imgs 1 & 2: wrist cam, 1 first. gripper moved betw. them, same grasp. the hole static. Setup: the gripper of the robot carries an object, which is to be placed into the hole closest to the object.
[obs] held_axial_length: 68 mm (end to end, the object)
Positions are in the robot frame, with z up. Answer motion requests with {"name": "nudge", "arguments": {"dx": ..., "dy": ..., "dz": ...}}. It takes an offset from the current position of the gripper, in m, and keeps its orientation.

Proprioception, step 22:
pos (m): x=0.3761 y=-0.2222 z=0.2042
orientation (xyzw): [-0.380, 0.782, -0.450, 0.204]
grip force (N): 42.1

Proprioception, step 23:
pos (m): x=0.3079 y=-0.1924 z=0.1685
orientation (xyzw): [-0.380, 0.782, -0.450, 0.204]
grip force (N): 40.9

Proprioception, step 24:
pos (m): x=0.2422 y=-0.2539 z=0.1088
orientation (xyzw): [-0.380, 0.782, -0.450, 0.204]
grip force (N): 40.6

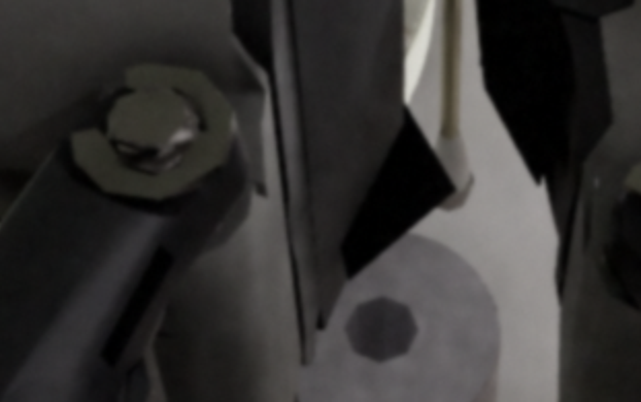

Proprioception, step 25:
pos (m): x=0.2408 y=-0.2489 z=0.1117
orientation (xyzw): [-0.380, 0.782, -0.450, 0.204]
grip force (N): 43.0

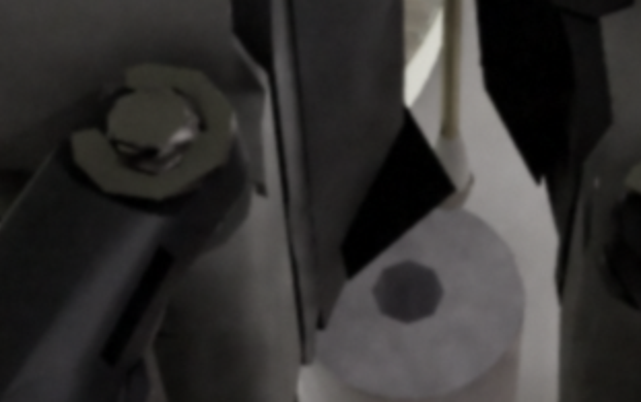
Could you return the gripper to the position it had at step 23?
{"name": "nudge", "arguments": {"dx": 0.0671, "dy": 0.0565, "dz": 0.0568}}
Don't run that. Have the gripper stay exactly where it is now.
{"name": "nudge", "arguments": {"dx": 0.0000, "dy": 0.0000, "dz": 0.0000}}
